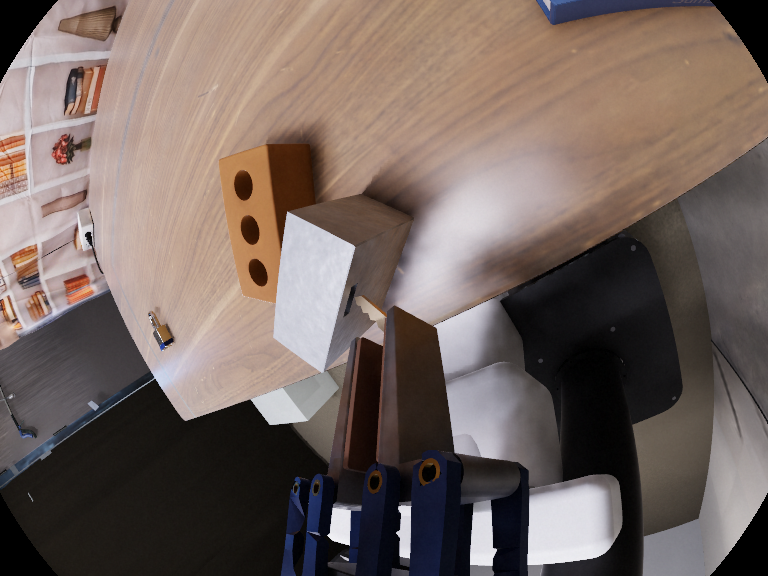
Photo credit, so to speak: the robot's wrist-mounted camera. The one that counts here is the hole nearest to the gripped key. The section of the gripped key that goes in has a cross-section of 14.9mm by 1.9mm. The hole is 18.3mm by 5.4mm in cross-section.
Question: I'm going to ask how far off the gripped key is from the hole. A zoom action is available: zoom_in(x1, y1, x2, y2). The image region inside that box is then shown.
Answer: zoom_in(330, 260, 430, 360)
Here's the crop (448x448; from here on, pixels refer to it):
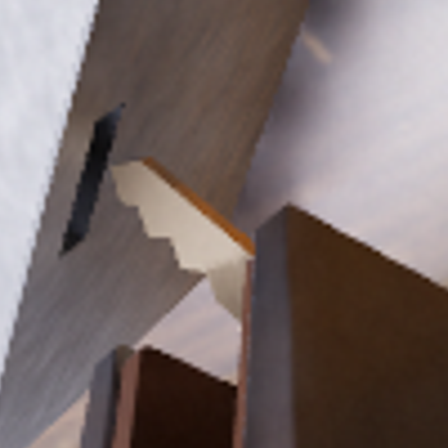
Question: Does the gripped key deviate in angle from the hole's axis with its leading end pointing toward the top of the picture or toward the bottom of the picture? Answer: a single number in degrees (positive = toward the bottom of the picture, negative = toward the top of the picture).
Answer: -11
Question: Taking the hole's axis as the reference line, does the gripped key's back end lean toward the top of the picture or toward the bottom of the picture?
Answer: down
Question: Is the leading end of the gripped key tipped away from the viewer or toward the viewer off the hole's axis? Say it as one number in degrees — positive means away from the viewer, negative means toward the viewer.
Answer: 7
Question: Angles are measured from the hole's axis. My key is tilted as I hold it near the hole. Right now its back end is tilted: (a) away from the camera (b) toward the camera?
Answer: b
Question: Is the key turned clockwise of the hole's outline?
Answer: Yes.
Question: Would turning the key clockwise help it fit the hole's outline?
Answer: No.
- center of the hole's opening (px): (90,182)
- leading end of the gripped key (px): (116,162)
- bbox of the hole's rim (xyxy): [57, 101, 124, 260]
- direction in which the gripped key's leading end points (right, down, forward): [-0.71, -0.59, 0.39]
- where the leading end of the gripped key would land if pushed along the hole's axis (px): (105,156)
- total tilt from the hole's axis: 13°
